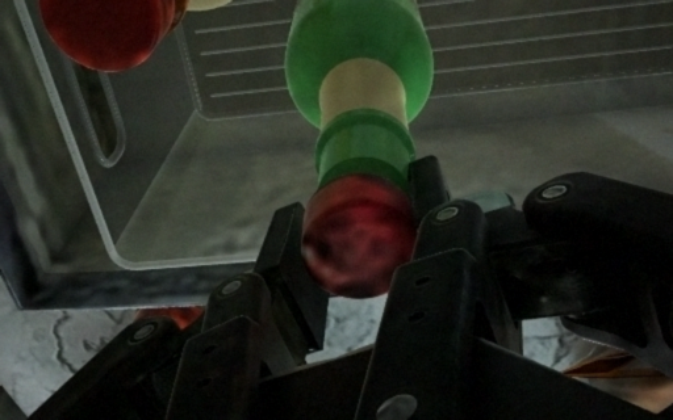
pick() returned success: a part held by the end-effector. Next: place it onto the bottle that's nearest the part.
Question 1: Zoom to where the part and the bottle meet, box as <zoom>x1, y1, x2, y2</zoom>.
<zoom>280, 100, 480, 300</zoom>
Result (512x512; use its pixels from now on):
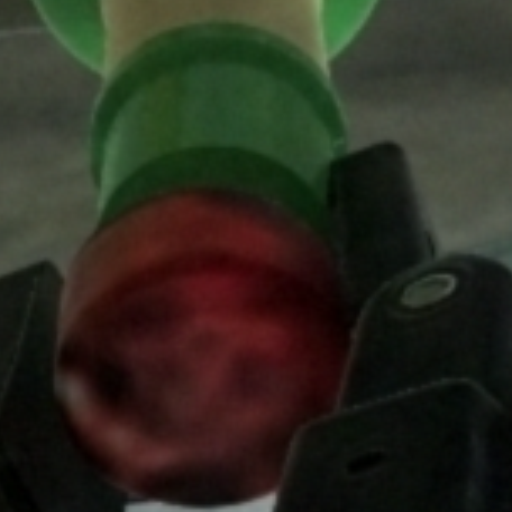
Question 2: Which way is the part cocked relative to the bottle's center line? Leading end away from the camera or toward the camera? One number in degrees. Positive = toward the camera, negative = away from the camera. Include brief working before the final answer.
If it were straight, the part would be seen about 33° from end-on
It's seen about 31° from end-on
Its rear end leans 33 - 31 = 2° toward the camera, so its leading end points away from the camera
Answer: -2
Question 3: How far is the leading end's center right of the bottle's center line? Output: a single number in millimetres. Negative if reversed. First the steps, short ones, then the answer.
Leading end at [202, 311], bottle at [214, 252]
Gap along the axis ≈ 7.2 mm
Pushed straight on, it lands at [204, 268]
Its miss has a component of 9.7 px left
Scale that way ≈ 11.27 px/mm
Offset = 9.7 / 11.27 = 0.9 mm
Answer: -0.9
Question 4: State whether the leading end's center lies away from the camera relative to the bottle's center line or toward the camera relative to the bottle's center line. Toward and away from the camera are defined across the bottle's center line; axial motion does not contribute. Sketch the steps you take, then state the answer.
Leading end at [202, 311], bottle at [214, 252]
Gap along the axis ≈ 7.2 mm
Pushed straight on, it lands at [204, 268]
Its miss has a component of 17.1 px away from the camera
Scale that way ≈ 9.56 px/mm
Offset = 17.1 / 9.56 = 1.8 mm
Answer: Away
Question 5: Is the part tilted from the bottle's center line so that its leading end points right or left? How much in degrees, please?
Left, 4°
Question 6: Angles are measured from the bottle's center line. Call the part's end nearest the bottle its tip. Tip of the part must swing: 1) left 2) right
2
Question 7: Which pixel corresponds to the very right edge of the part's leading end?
[344, 313]
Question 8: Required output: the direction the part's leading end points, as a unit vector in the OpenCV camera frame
[-0.02, -0.49, 0.87]
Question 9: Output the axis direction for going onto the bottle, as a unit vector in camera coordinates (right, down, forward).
[0.06, -0.53, 0.85]
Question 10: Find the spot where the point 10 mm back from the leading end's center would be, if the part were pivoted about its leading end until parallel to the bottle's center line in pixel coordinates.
[198, 378]
